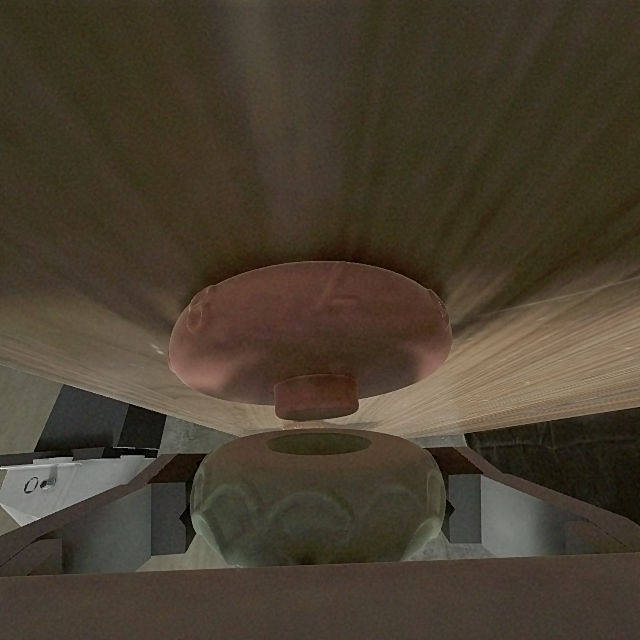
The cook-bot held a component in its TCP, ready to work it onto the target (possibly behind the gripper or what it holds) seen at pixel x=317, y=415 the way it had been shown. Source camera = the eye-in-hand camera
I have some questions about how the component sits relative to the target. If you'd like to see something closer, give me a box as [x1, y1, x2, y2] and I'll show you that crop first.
[190, 310, 490, 610]
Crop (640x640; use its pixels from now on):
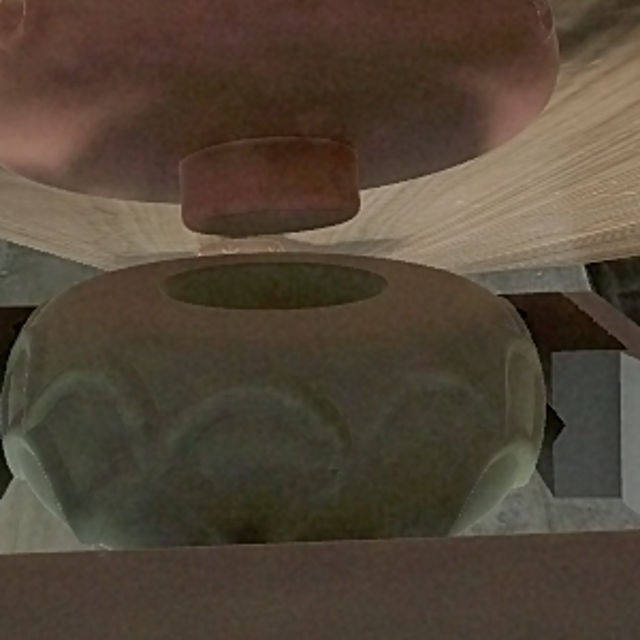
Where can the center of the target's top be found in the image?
x=272, y=224
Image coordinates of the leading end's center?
x=273, y=280
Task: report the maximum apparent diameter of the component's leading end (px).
468
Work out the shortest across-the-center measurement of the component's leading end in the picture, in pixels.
105
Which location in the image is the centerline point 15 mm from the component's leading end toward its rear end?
x=274, y=402
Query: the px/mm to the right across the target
7.0
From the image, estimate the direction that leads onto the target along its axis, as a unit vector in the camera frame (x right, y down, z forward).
[-0.07, -0.87, 0.49]
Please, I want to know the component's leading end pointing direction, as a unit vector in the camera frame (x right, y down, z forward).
[-0.01, -0.96, 0.27]
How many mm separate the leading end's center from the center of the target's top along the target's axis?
7.1 mm
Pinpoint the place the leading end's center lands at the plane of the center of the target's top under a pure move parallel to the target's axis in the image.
x=270, y=228
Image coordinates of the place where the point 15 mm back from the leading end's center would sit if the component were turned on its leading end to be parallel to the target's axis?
x=281, y=410
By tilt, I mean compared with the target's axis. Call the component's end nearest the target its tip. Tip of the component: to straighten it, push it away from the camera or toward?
Away
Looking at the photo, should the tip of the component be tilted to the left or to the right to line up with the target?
To the left.
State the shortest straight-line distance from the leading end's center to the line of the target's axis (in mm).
3.6
